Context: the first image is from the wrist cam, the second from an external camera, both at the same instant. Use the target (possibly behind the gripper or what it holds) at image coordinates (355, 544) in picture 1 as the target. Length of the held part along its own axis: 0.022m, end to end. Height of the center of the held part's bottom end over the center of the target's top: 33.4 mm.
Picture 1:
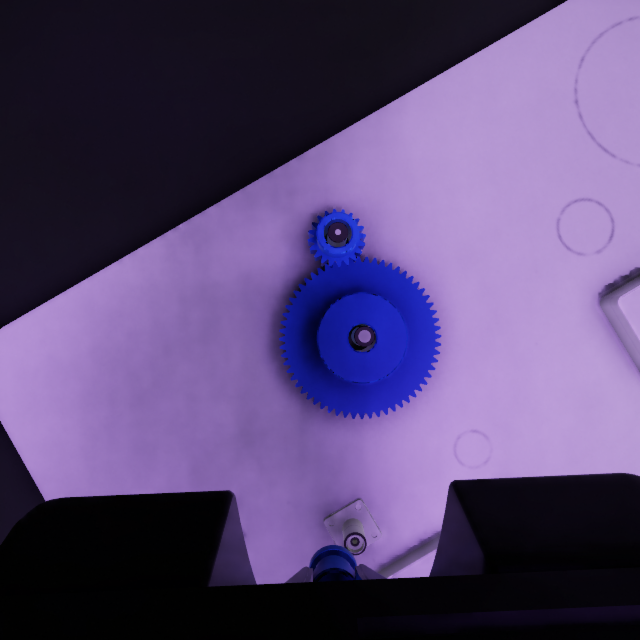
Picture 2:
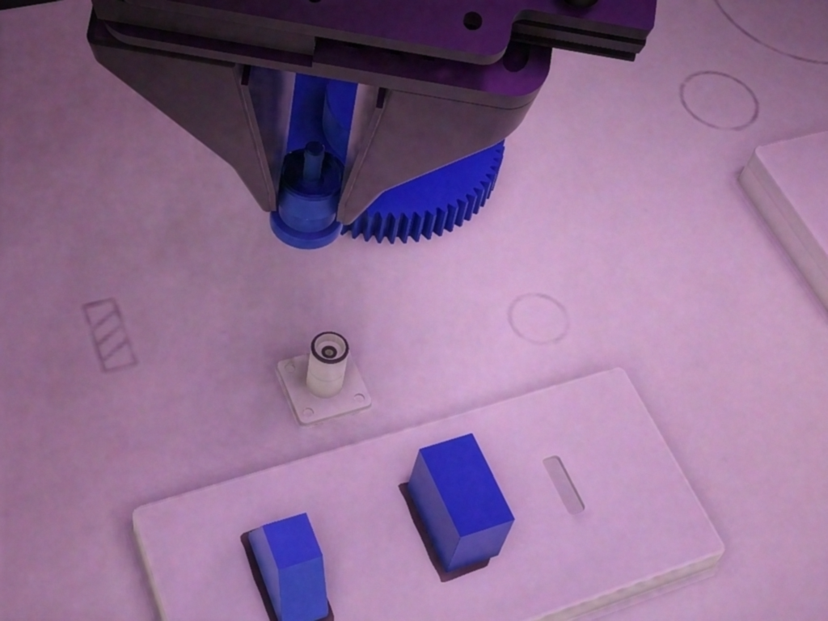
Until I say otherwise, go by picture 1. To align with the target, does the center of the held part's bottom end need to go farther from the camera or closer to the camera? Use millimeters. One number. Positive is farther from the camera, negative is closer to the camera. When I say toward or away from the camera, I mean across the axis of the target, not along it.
+6.9
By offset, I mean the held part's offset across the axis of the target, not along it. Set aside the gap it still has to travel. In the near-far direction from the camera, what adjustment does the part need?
Move it farther from the camera.
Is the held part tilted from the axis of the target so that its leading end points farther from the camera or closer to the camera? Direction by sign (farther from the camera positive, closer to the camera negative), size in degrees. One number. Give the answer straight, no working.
0
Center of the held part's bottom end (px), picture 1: [333, 568]
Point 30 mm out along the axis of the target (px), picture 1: [361, 583]
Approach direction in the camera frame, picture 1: [0.00, 0.03, 1.00]
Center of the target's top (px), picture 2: [330, 346]
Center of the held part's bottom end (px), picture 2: [305, 222]
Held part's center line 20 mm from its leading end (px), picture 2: [314, 155]
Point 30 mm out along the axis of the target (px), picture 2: [343, 263]
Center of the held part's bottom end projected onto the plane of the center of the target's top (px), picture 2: [295, 317]
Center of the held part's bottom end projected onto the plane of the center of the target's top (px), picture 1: [330, 527]
